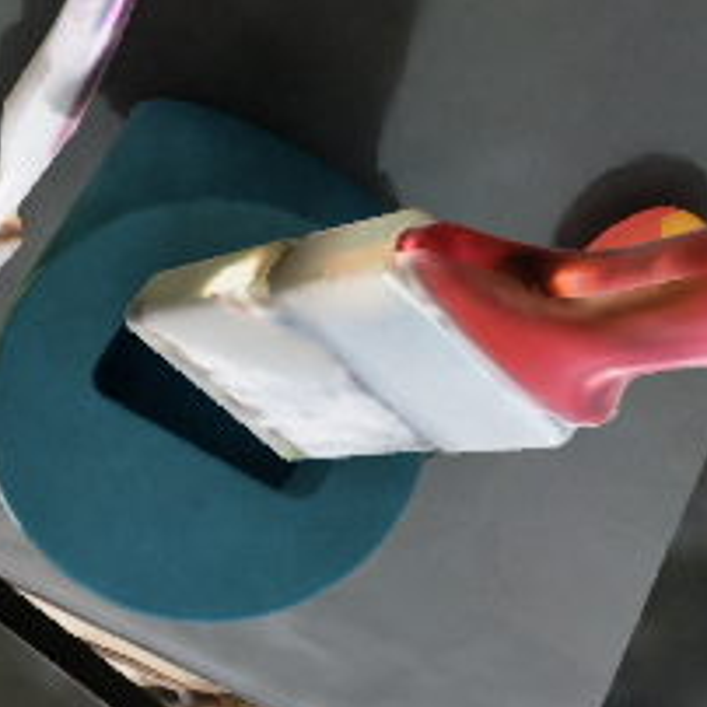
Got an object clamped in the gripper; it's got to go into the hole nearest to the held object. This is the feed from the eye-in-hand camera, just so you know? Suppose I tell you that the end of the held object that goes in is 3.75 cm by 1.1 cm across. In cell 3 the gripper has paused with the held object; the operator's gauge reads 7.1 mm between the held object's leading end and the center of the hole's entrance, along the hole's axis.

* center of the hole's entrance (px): (221, 410)
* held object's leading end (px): (219, 370)
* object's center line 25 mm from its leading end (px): (299, 357)
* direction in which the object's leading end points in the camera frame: [-0.71, 0.07, 0.70]
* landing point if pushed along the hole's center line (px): (212, 370)
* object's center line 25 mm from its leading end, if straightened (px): (248, 368)
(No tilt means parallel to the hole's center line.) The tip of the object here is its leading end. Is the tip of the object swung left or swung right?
It's swung left.
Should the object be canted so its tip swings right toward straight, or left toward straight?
Right
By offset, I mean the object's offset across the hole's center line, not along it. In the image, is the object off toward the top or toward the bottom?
Top
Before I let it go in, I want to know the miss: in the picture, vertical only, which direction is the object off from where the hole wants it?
Up
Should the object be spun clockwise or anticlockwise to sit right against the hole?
anticlockwise
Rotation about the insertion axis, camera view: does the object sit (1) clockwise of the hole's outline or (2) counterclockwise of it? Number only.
1
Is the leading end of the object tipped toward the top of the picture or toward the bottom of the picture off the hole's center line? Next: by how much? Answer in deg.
4° down
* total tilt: 18°
